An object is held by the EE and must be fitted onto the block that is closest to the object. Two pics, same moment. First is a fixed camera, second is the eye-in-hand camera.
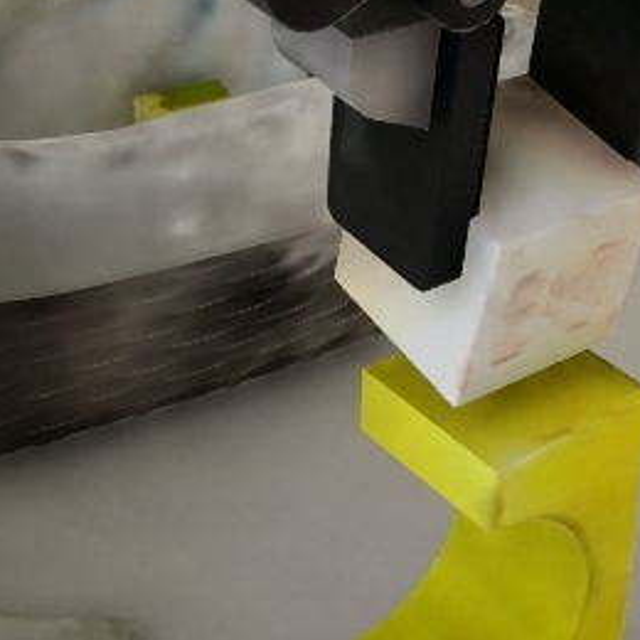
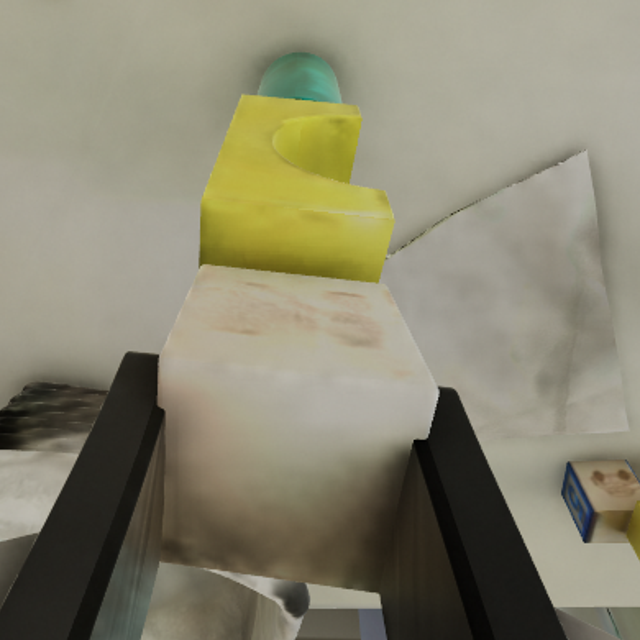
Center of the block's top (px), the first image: (509, 380)
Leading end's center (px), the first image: (472, 309)
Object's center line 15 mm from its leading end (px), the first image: (495, 229)
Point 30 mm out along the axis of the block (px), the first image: (524, 190)
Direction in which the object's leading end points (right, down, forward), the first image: [-0.27, 0.79, 0.56]
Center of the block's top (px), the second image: (285, 286)
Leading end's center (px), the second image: (282, 354)
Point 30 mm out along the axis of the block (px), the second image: (278, 435)
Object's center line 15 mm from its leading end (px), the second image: (282, 411)
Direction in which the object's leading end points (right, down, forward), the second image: [0.09, -0.33, 0.94]
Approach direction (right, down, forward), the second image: [0.11, -0.53, 0.84]
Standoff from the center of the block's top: 8 mm
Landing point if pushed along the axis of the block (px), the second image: (284, 324)
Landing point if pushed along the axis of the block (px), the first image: (469, 355)

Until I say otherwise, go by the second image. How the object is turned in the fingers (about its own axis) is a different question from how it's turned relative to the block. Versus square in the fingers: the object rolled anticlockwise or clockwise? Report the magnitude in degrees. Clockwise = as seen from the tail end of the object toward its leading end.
1° clockwise

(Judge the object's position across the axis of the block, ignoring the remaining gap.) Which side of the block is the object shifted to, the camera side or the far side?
The far side, 8 mm.

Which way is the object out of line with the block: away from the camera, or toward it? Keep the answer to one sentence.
It is out of line away from the camera.

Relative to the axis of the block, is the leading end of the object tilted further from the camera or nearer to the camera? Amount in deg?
13° further

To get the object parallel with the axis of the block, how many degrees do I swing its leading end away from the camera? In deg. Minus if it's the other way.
-13

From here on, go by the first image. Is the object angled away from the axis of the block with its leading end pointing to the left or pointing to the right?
Left

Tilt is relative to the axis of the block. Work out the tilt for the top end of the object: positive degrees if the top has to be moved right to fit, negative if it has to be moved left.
-9°
